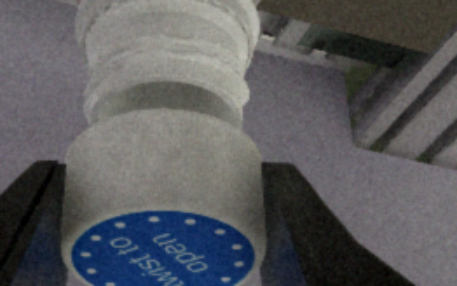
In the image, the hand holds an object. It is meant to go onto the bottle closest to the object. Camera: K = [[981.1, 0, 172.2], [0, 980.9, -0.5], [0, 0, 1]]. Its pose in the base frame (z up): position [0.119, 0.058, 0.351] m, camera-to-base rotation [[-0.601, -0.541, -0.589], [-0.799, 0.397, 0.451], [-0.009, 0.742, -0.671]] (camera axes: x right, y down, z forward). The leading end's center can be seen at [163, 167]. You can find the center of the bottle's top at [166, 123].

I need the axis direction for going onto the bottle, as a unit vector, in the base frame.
[0.00, 0.00, -1.00]

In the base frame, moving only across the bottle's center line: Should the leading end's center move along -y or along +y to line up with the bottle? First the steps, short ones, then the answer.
Move right ≈ 0.2 mm, along [-0.61, -0.79, 0.00]
Move to the far side ≈ 2.0 mm, along [-0.79, 0.61, 0.00]
y: 0.2 × -0.79 + 2.0 × 0.61 = 1.1 mm
=> +y

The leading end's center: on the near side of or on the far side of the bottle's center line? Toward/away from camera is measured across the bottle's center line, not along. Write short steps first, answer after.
Leading end at [163, 167], bottle at [166, 123]
Gap along the axis ≈ 9.6 mm
Pushed straight on, it lands at [164, 116]
Its miss has a component of 7.3 px to the near side
Scale that way ≈ 3.6 px/mm
Offset = 7.3 / 3.6 = 2.0 mm
=> Near side

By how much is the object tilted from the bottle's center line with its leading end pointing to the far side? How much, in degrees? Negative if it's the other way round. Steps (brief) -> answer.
If it were straight, the object would be seen about 58° from end-on
It's seen about 56° from end-on
Its back end leans 58 - 56 = 2° to the near side, so its leading end points to the far side
=> 2

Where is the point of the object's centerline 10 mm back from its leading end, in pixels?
[163, 225]

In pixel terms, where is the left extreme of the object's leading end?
[64, 166]

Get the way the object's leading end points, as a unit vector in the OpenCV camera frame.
[0.00, -0.73, 0.69]
